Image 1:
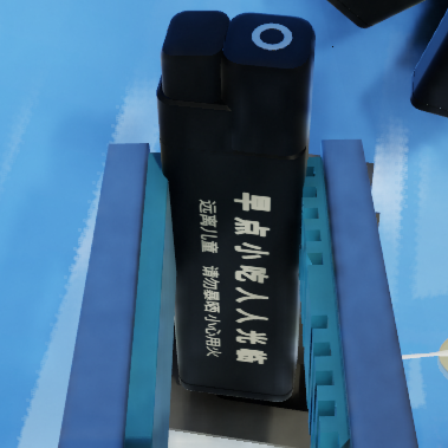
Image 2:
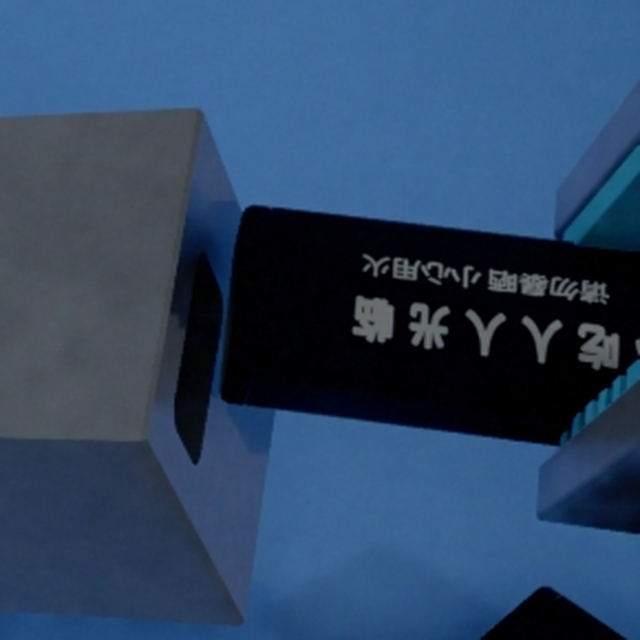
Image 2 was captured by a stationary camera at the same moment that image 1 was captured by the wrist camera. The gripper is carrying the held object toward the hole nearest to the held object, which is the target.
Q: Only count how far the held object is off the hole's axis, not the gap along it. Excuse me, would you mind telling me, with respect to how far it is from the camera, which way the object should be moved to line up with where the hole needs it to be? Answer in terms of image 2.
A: Nearer the camera
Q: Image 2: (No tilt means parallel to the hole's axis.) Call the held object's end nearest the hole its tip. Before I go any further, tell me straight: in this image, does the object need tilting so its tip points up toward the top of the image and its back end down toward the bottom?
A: No
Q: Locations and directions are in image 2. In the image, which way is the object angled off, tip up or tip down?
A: Tip up
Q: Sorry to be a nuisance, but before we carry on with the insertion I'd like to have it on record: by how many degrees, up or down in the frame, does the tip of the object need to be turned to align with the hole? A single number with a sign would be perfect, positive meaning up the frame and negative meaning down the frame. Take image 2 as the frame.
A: -7°
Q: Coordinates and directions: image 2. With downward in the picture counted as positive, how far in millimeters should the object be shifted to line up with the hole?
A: +5.9 mm
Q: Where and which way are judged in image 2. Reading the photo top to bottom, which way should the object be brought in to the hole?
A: Toward the bottom
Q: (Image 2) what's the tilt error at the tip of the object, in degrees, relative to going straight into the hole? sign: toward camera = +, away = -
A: +18°
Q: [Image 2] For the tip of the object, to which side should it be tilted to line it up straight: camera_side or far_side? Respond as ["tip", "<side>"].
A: ["tip", "far_side"]
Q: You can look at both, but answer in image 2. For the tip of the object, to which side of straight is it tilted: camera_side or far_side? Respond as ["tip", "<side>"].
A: ["tip", "camera_side"]
